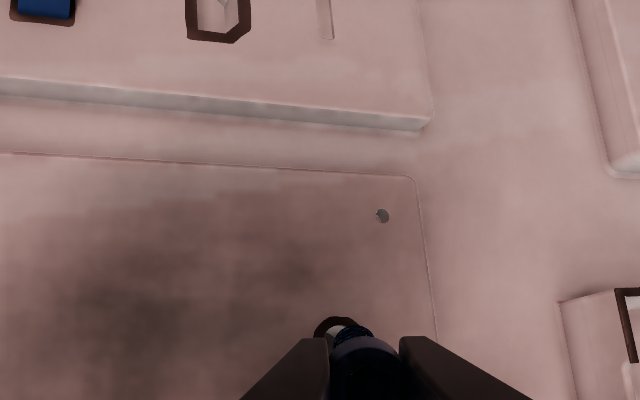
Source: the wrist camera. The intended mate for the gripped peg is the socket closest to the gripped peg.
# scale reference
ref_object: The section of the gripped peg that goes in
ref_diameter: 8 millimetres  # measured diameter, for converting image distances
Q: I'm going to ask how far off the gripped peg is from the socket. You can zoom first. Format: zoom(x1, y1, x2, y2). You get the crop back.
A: zoom(200, 90, 510, 400)
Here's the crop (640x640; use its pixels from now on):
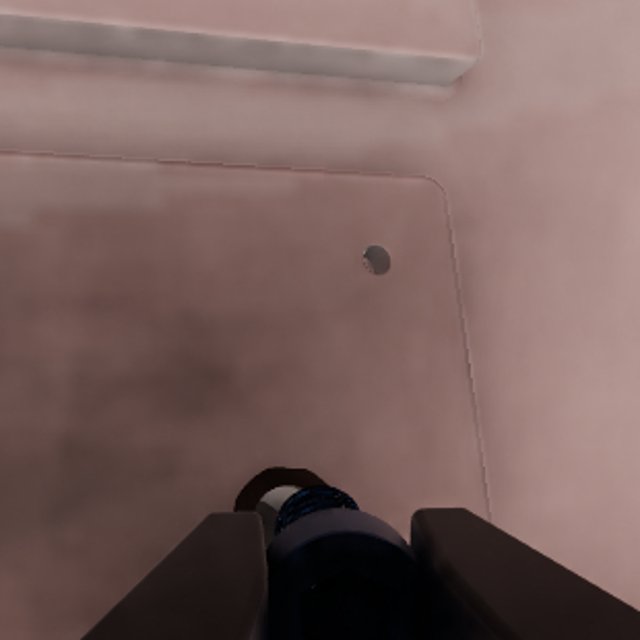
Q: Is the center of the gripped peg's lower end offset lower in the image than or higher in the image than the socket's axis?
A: lower
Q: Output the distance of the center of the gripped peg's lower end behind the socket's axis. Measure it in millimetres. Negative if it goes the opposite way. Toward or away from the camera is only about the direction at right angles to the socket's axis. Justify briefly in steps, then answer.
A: Leading end at (319, 528), socket at (291, 529)
Gap along the axis ≈ 16.0 mm
Pushed straight in, it lands at (249, 548)
Its miss has a component of 46.0 px toward the viewer
Scale that way ≈ 9.08 px/mm
Offset = 46.0 / 9.08 = 5.1 mm
Answer: -5.1
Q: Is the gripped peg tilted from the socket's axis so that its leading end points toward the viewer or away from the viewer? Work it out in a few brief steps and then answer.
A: Leading end at (319, 528)
20 mm back along its center line: (338, 589)
If it were straight, that would be at (430, 495)
The difference has a component of 99.4 px toward the viewer
At about 11.43 px/mm, that's 99.4 / 11.43 = 8.7 mm
Its back end leans asin(8.7 / 20) = 26° that way, so its leading end points away from the viewer
Answer: away
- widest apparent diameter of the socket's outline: 89 px
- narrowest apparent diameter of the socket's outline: 78 px
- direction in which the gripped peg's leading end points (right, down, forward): [-0.02, -0.02, 1.00]
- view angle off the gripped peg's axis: 14 degrees
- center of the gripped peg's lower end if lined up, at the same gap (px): (364, 507)
